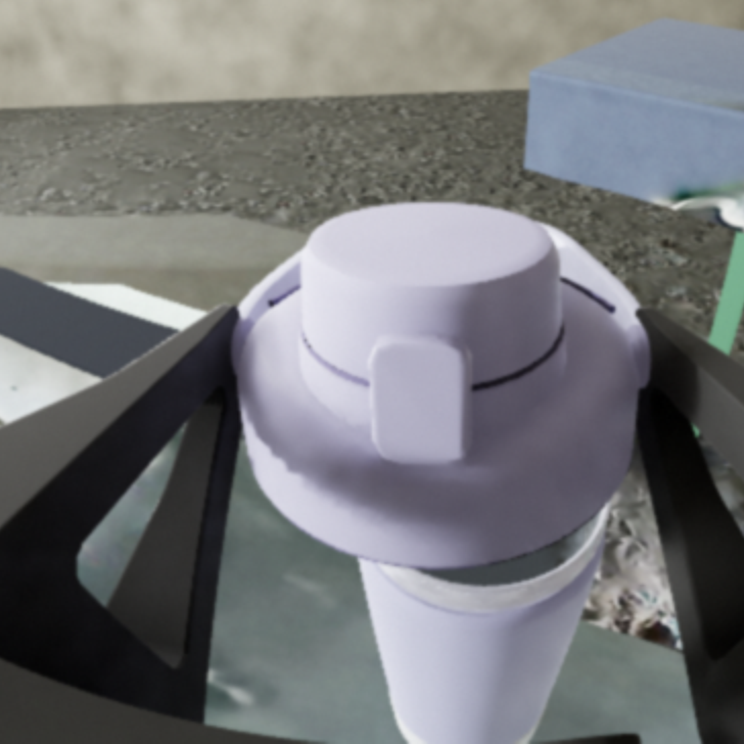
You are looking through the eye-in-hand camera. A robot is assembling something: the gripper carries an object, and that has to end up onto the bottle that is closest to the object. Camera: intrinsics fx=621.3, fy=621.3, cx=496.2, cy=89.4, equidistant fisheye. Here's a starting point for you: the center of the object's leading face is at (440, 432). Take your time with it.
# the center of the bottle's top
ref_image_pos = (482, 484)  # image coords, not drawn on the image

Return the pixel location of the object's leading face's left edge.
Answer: (259, 418)
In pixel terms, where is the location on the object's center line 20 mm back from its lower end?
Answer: (437, 342)
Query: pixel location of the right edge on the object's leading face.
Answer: (626, 428)
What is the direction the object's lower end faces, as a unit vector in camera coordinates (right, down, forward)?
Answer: [-0.01, 0.99, 0.11]
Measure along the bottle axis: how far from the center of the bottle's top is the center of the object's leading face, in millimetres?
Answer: 41.4 mm
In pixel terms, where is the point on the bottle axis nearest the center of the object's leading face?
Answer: (490, 367)
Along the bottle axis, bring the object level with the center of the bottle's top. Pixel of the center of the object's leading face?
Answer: (441, 544)
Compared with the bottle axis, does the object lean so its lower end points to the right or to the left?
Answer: right
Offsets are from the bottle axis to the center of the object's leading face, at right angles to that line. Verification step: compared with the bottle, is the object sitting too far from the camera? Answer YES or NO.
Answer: NO
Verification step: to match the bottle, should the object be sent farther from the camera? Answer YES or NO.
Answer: YES
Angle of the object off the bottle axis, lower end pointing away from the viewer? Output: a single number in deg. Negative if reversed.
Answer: -10
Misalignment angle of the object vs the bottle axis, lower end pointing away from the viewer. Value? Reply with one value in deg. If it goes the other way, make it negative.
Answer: -10
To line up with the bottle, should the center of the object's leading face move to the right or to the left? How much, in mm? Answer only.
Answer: 9.4 mm right
